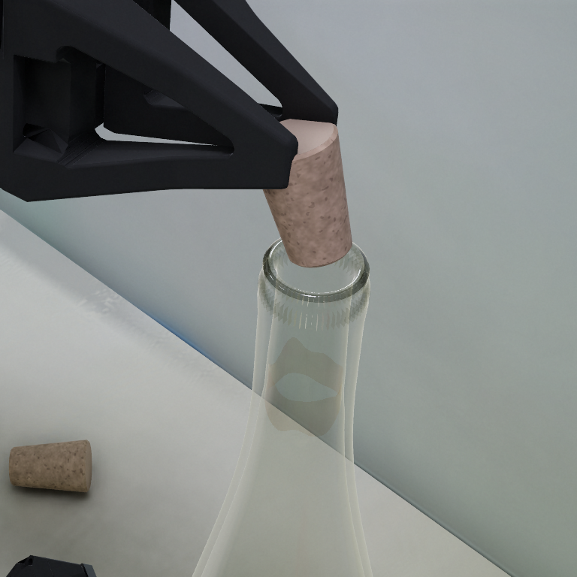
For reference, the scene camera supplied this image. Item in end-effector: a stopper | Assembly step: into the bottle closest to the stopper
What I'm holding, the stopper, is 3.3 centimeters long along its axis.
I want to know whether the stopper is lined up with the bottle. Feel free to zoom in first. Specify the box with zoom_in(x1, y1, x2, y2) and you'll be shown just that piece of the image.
zoom_in(200, 120, 450, 370)
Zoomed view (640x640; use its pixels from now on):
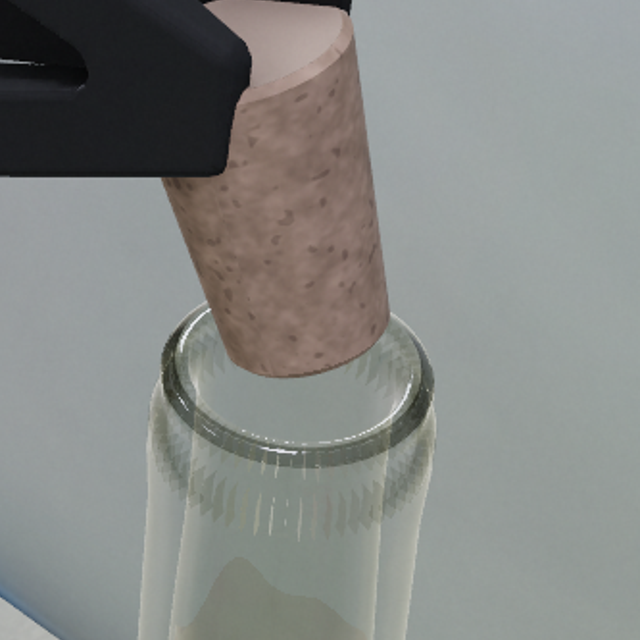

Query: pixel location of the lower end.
[309, 337]

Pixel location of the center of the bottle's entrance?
[298, 365]

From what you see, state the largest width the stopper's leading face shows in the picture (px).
169

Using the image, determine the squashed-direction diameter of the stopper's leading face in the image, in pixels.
82

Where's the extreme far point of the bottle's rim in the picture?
[305, 294]

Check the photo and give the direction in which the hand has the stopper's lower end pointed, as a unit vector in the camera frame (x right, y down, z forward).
[0.22, 0.84, 0.49]

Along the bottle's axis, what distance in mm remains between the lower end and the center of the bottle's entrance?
5.1 mm

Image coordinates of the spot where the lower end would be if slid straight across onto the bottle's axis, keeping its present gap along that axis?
[302, 326]

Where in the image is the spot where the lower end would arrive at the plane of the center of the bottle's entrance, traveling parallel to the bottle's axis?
[305, 376]

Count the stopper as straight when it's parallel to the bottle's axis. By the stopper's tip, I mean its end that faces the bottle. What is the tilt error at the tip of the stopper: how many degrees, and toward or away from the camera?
10.4° toward the camera

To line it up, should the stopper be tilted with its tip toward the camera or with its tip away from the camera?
Tilt it 10.4° with its tip away from the camera.

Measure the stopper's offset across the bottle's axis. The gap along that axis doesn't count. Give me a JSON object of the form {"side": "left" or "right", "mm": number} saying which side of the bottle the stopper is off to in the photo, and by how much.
{"side": "right", "mm": 0.8}

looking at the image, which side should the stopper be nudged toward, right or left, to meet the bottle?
left

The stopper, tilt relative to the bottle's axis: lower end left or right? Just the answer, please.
Right

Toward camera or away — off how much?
1.6 mm toward the camera.

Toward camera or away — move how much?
1.6 mm away from the camera.

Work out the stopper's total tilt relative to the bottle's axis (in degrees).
20.0
